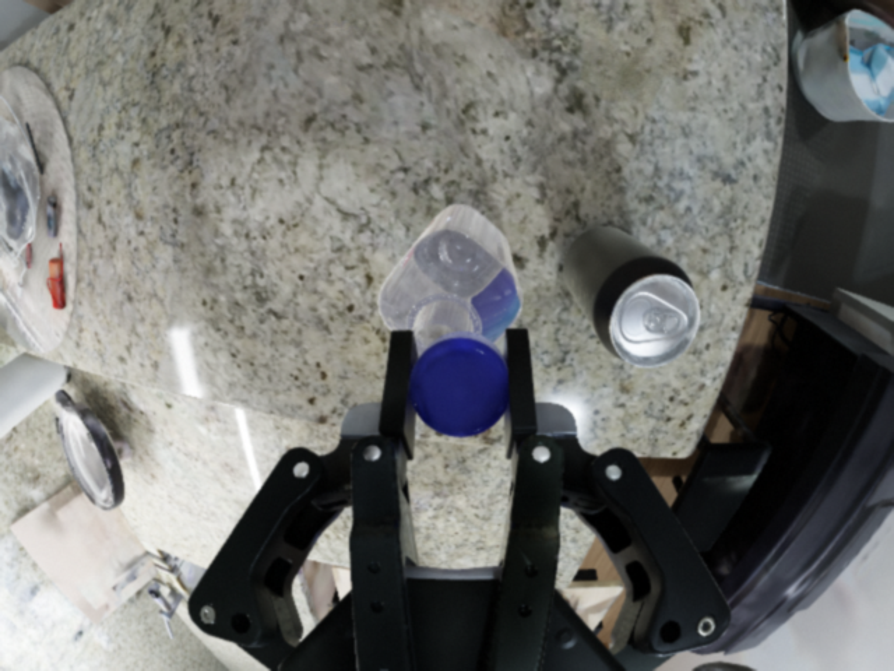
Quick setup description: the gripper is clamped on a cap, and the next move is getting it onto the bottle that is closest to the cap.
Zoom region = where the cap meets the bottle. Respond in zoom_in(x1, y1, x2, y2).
zoom_in(370, 270, 560, 460)
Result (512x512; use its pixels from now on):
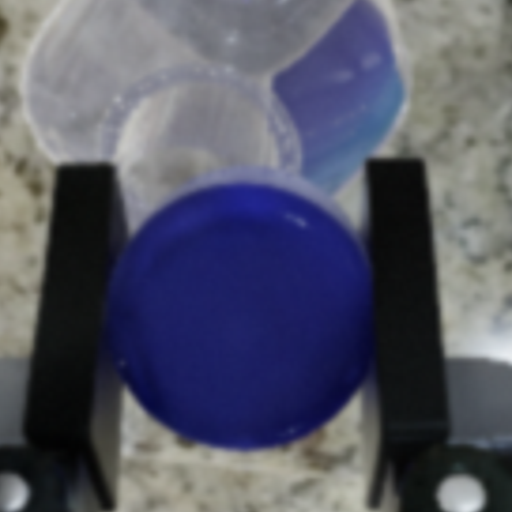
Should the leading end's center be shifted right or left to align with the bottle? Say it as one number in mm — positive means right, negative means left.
-10.0
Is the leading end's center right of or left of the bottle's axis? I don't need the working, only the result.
right
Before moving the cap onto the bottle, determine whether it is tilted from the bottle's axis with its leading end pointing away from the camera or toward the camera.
away
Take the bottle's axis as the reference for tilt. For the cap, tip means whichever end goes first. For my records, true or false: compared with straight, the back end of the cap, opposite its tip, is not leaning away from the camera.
True
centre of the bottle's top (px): [184, 216]
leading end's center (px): [247, 287]
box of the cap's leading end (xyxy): [126, 165, 370, 404]
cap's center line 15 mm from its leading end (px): [243, 312]
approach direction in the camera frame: [0.08, -0.42, 0.90]
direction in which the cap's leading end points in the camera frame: [0.07, -0.09, 0.99]
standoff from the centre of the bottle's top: 18.4 mm
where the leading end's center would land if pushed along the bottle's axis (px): [254, 221]
